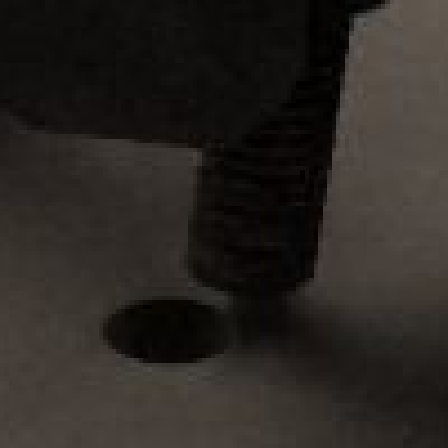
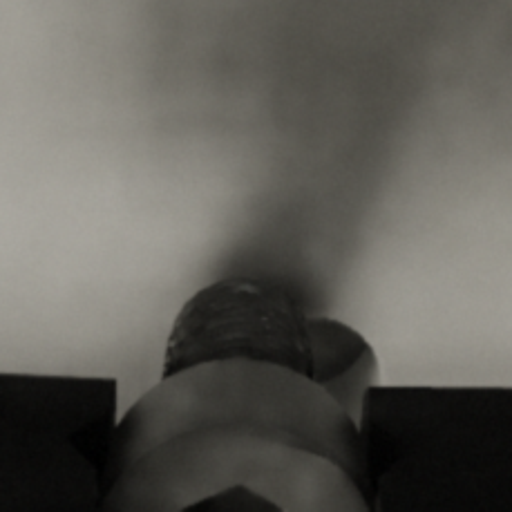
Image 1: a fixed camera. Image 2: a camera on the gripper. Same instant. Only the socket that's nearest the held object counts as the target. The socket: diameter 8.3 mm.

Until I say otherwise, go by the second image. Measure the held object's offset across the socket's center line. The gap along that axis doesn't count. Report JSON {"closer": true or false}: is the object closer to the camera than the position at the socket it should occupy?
{"closer": true}
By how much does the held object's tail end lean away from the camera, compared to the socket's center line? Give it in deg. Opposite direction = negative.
-7
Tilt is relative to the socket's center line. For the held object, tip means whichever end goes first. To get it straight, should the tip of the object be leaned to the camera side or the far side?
Lean it 7° to the camera side.
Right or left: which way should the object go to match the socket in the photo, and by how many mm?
Right, 4 mm
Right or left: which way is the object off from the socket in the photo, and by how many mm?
Left, 4 mm
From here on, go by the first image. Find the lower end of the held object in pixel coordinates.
(249, 267)
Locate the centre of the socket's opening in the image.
(170, 329)
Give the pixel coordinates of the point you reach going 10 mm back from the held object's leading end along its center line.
(268, 128)
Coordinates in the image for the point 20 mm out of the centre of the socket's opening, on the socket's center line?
(168, 37)
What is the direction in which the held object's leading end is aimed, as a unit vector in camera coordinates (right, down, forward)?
[-0.08, 0.87, 0.49]
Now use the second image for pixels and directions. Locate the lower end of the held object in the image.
(239, 347)
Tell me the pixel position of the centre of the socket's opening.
(311, 387)
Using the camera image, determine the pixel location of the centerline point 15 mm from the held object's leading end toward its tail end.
(236, 451)
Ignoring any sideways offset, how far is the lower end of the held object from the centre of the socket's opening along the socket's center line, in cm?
0.3 cm
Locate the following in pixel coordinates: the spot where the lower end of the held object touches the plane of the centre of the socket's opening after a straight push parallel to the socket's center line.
(240, 324)
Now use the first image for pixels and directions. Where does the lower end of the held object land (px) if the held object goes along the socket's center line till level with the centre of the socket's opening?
(248, 308)
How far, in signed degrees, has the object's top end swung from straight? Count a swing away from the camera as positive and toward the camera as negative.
-2°
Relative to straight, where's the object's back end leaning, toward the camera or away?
It's leaning toward the camera.
